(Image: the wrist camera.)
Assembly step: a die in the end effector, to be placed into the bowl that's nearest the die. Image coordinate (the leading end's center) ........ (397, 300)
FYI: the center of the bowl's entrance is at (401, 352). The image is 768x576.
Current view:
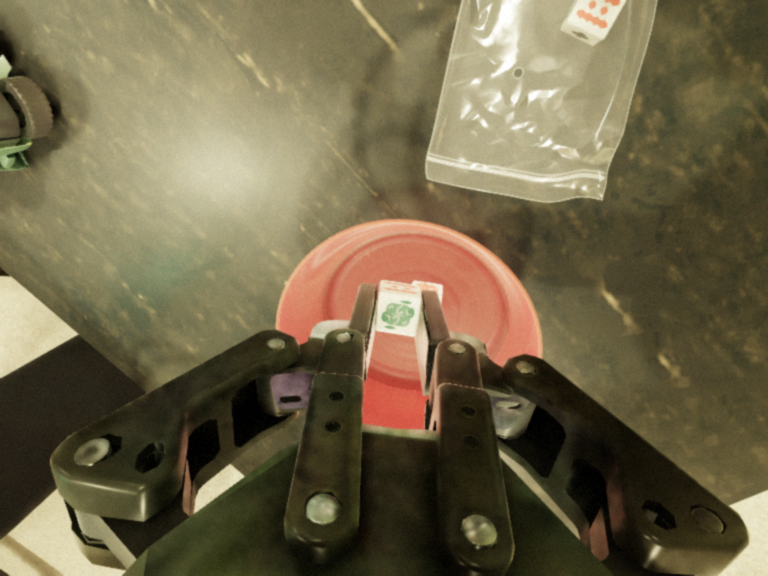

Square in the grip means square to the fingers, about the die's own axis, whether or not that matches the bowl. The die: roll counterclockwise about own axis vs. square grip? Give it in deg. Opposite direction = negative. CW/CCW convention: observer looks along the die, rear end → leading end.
-1

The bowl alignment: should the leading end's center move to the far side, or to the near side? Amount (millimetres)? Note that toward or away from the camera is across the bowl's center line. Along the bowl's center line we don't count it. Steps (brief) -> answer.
Leading end at (397, 300), bowl at (401, 352)
Gap along the axis ≈ 7.8 mm
Pushed straight in, it lands at (400, 293)
Its miss has a component of 56.2 px to the near side
Scale that way ≈ 2.05 px/mm
Offset = 56.2 / 2.05 = 27.4 mm
Answer: 27.4 mm to the far side

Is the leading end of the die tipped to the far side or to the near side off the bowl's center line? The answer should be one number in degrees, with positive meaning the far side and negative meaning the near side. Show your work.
If it were straight, the die would be seen about 25° from end-on
It's seen about 18° from end-on
Its rear end leans 25 - 18 = 7° to the near side, so its leading end points to the far side
Answer: +7

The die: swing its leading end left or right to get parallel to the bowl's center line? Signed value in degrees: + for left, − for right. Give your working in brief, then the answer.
Leading end at (397, 300)
10 mm back along its center line: (397, 308)
If it were straight, that would be at (393, 311)
The difference has a component of 3.2 px right
At about 2.63 px/mm, that's 3.2 / 2.63 = 1.2 mm
Its rear end leans asin(1.2 / 10) = 7° that way, so its leading end points left
Answer: -7
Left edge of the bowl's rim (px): (278, 314)
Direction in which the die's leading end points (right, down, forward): [0.02, -0.28, 0.96]
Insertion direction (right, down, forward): [0.17, -0.36, 0.92]
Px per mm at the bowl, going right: 2.2
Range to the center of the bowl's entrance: 18.7 cm
